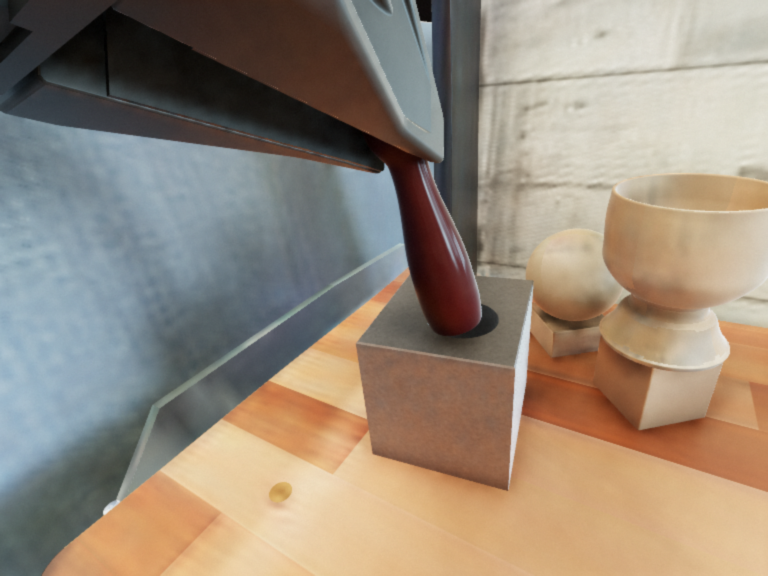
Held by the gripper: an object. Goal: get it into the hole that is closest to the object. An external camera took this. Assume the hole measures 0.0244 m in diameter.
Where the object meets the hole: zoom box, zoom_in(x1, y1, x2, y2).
zoom_in(240, 70, 610, 440)
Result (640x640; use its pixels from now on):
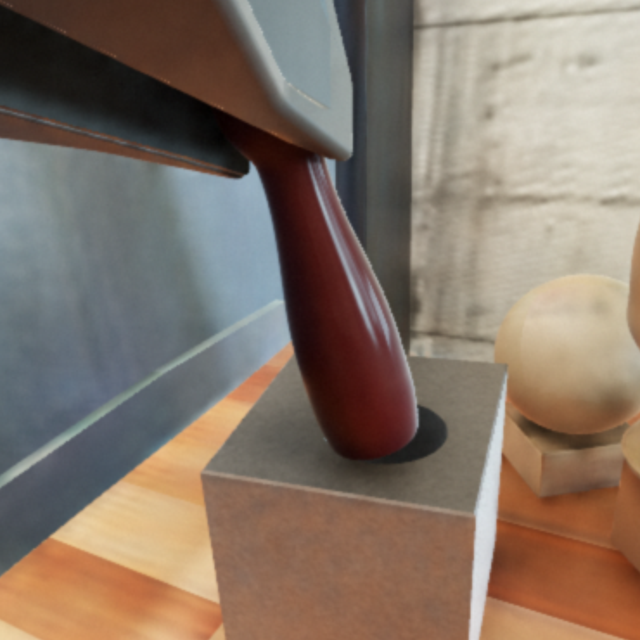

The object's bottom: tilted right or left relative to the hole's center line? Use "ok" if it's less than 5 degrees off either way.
right

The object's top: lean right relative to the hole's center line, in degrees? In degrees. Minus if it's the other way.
-13

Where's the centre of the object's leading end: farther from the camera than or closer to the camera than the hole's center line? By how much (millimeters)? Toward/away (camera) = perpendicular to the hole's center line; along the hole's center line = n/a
7.8 mm closer

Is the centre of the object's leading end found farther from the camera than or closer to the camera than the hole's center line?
closer
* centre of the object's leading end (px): [373, 434]
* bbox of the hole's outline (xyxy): [323, 400, 447, 464]
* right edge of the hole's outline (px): [447, 429]
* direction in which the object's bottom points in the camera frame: [0.32, 0.85, 0.42]
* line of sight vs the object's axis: 58 degrees
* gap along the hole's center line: 3.6 mm
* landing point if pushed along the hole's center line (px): [374, 451]
